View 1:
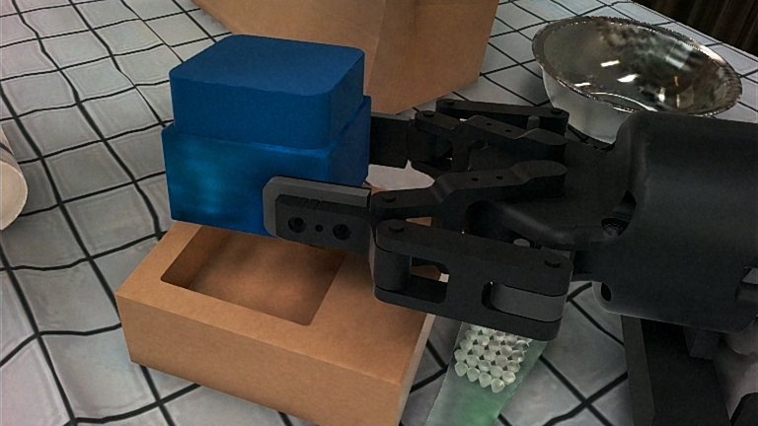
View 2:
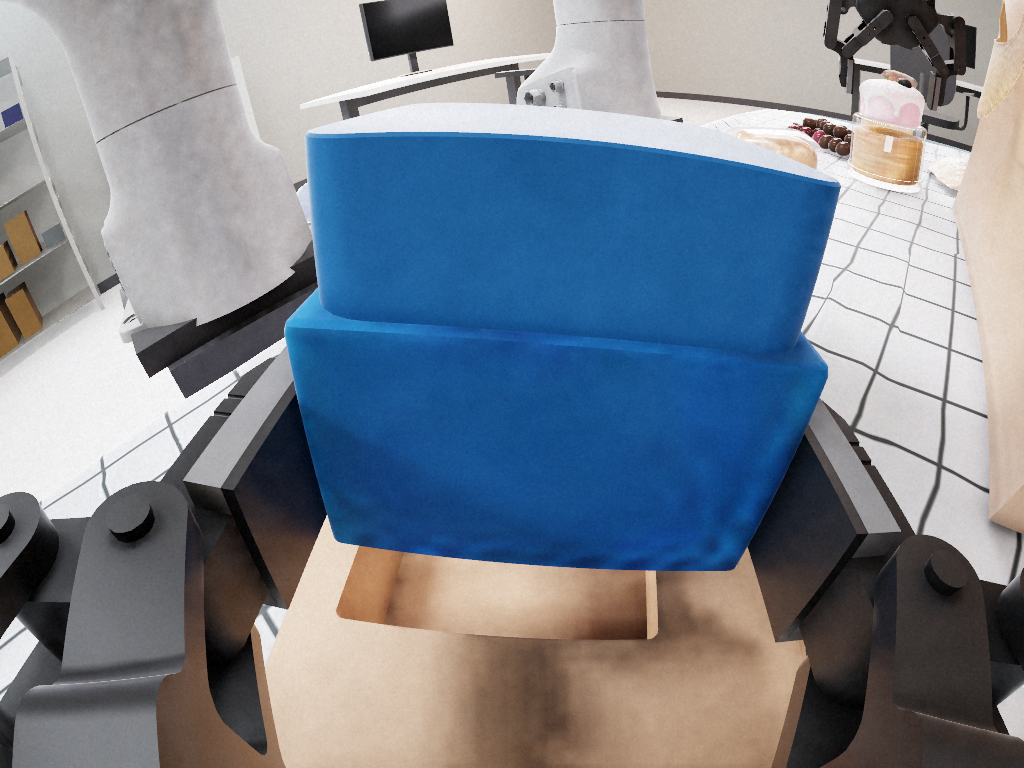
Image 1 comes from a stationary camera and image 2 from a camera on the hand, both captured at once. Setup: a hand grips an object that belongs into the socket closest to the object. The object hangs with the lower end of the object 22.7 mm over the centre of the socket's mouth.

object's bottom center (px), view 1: (276, 195)
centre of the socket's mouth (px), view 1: (267, 250)
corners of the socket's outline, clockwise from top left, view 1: (233, 187), (363, 223), (308, 327), (158, 280)
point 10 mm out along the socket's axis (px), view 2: (500, 475)
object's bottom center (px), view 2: (542, 432)
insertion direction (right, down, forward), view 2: [0.13, 0.78, 0.61]
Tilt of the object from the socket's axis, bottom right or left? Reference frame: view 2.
left
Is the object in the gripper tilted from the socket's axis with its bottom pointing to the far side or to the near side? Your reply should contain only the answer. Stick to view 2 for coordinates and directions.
near side
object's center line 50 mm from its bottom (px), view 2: (568, 164)
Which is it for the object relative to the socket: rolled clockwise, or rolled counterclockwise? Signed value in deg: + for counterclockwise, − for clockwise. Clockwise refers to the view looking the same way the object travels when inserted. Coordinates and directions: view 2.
3
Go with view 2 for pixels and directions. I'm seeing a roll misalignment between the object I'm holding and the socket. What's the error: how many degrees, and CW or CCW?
3° CCW
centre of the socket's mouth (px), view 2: (506, 504)
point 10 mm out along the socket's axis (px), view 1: (266, 232)
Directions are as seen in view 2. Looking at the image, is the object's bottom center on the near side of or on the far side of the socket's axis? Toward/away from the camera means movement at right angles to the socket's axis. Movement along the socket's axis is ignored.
near side
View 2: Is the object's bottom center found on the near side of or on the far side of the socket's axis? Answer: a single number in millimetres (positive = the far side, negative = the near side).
-2.6
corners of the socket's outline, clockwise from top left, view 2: (410, 412), (642, 407), (658, 639), (333, 616)
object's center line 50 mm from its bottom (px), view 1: (273, 79)
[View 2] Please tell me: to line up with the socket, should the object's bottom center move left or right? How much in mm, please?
left, 9.9 mm
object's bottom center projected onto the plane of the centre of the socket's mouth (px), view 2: (552, 505)
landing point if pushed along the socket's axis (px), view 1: (277, 235)
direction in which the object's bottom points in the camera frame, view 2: [-0.05, 0.83, 0.56]
